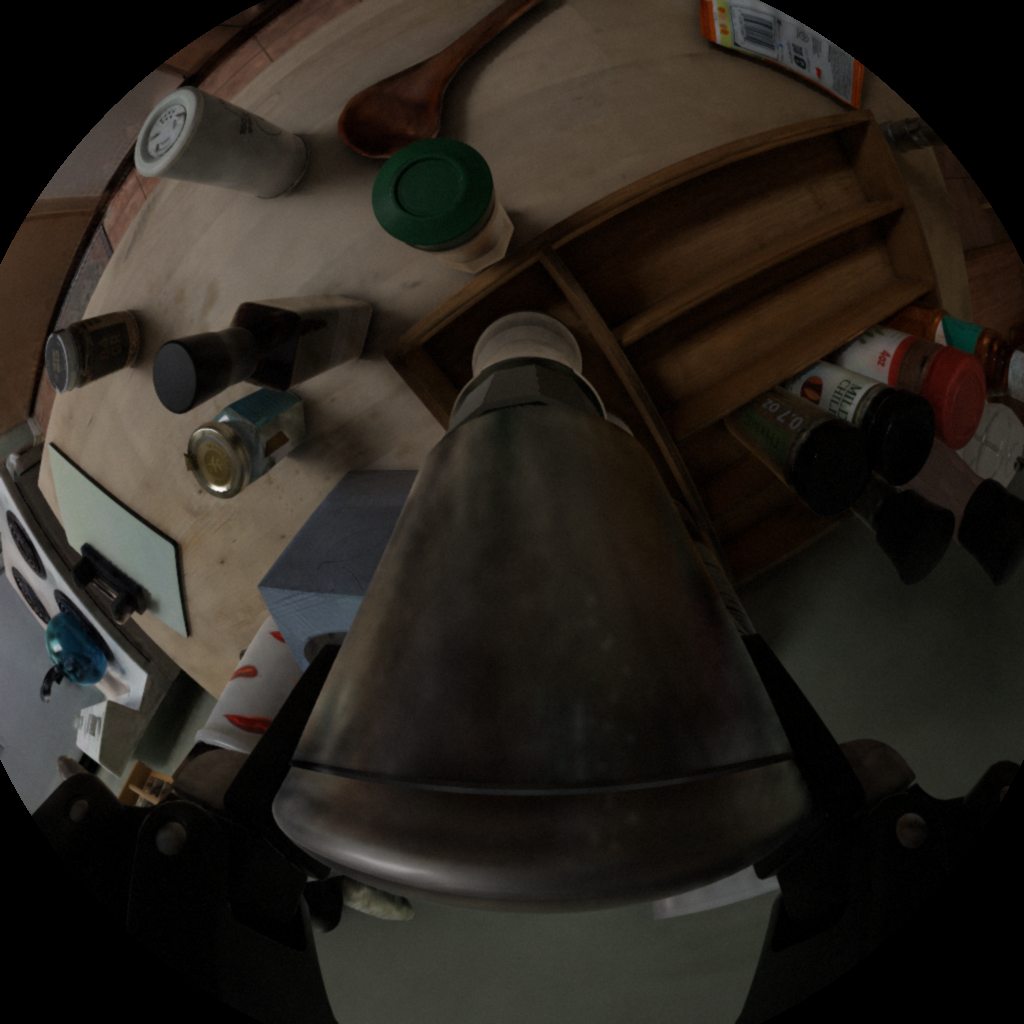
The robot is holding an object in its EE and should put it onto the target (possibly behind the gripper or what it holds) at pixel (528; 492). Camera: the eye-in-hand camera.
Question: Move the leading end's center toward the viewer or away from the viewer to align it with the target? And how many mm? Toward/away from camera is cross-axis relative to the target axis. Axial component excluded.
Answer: 0 mm

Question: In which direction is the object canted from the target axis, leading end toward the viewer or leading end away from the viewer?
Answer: toward

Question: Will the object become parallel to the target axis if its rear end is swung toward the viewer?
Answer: yes
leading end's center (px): (537, 509)
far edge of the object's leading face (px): (538, 578)
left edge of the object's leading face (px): (417, 511)
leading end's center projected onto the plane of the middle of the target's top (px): (536, 490)
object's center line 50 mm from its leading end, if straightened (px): (544, 760)
